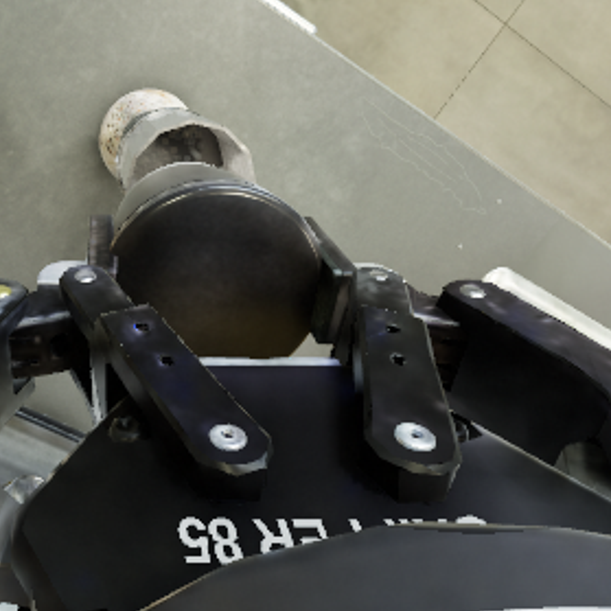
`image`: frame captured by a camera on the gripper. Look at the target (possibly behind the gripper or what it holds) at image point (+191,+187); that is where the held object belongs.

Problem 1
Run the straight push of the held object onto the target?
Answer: No. Swing the held object's rear end 2.1° right and 2.1° up in the image, pivoting on its leading end. Move the held object 6 mm right and 12 mm up in the image. Then guide it straight on.
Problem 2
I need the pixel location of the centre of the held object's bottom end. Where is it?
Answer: (185, 233)
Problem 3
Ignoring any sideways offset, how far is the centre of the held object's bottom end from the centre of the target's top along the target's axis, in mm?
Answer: Unclear from this far: probably 7 to 29 mm. A closer look would help.
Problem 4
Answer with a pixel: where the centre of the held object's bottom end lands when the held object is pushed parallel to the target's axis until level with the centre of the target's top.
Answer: (175, 218)
